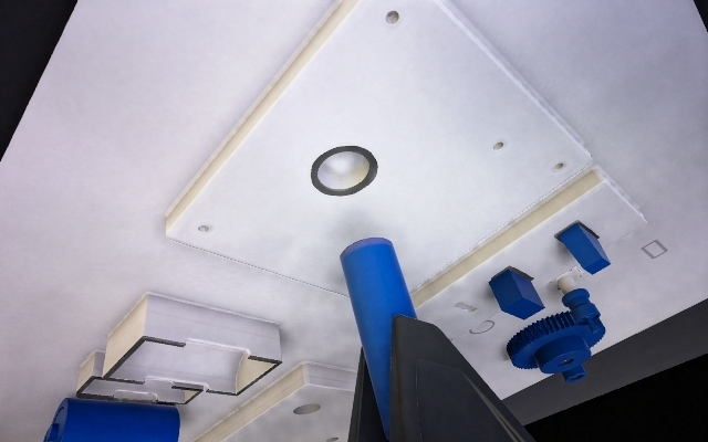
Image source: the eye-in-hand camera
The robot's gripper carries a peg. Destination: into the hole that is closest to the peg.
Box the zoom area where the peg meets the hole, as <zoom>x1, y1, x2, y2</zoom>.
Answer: <zoom>210, 100, 470, 360</zoom>
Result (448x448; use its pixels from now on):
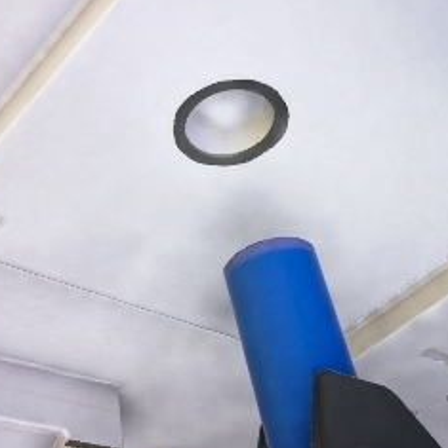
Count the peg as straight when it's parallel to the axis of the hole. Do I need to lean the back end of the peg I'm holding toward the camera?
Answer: Yes.
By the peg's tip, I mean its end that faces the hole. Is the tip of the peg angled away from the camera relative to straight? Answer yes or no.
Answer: no
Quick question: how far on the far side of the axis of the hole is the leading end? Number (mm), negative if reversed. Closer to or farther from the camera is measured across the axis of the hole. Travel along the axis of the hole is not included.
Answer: 3.8
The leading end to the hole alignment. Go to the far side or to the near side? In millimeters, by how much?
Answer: Near side, 3.8 mm
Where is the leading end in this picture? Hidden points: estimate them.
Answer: (268, 260)
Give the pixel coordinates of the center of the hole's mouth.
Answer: (230, 125)
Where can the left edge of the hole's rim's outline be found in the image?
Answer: (186, 137)
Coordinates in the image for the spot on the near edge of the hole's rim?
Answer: (221, 91)
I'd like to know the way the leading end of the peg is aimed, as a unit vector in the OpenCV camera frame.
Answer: [-0.24, -0.83, 0.51]
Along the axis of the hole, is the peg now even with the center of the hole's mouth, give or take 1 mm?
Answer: No
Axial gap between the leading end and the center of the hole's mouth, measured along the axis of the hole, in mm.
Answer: 29.7 mm
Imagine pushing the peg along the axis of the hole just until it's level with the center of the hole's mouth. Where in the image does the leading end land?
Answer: (235, 138)
